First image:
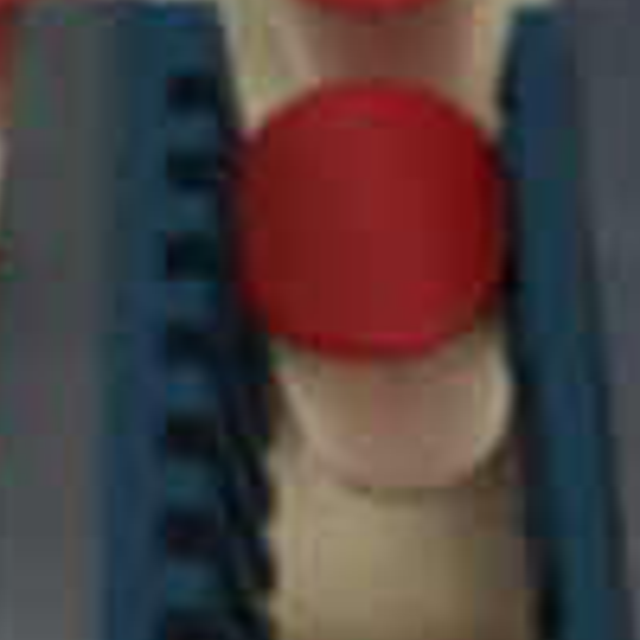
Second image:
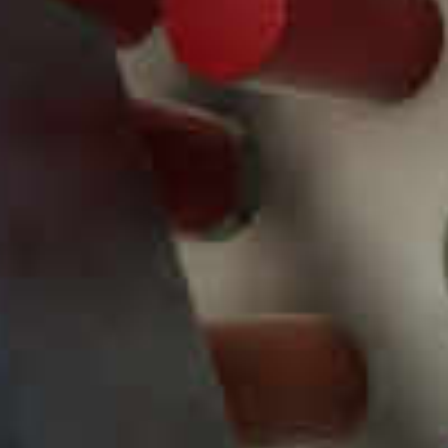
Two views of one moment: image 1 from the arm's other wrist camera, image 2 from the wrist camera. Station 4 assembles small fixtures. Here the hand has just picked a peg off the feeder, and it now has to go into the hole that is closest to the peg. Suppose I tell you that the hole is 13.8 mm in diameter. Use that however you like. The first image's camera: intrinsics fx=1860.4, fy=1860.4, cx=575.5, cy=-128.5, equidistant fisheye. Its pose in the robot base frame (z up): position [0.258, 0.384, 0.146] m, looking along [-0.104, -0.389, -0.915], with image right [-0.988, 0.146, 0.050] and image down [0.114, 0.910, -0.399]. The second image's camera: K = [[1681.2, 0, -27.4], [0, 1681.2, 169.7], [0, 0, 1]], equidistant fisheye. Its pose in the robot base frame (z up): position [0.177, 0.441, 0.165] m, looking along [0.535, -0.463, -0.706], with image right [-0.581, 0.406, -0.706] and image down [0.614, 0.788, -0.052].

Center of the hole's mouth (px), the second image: (211, 178)
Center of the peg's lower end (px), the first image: (403, 393)
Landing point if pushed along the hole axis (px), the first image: (405, 399)
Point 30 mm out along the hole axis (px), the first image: (380, 330)
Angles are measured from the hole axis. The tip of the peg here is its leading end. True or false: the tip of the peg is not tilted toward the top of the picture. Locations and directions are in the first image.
True
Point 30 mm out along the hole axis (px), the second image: (27, 163)
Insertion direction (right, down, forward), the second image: [0.71, 0.05, 0.71]
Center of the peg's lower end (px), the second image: (193, 175)
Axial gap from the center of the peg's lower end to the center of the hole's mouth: 3.7 mm
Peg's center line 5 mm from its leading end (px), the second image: (163, 170)
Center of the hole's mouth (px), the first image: (402, 399)
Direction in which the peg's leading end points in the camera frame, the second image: [0.73, 0.12, 0.67]
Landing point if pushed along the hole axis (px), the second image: (213, 177)
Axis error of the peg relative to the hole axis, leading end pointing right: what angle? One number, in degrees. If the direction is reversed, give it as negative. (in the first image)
0
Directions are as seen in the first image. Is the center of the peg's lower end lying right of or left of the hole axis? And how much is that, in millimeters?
Right, 0.2 mm
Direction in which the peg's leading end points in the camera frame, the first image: [-0.05, 0.47, 0.88]
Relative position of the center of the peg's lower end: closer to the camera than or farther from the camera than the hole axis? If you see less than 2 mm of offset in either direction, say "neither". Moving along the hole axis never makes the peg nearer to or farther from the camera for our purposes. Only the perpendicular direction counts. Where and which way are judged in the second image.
neither
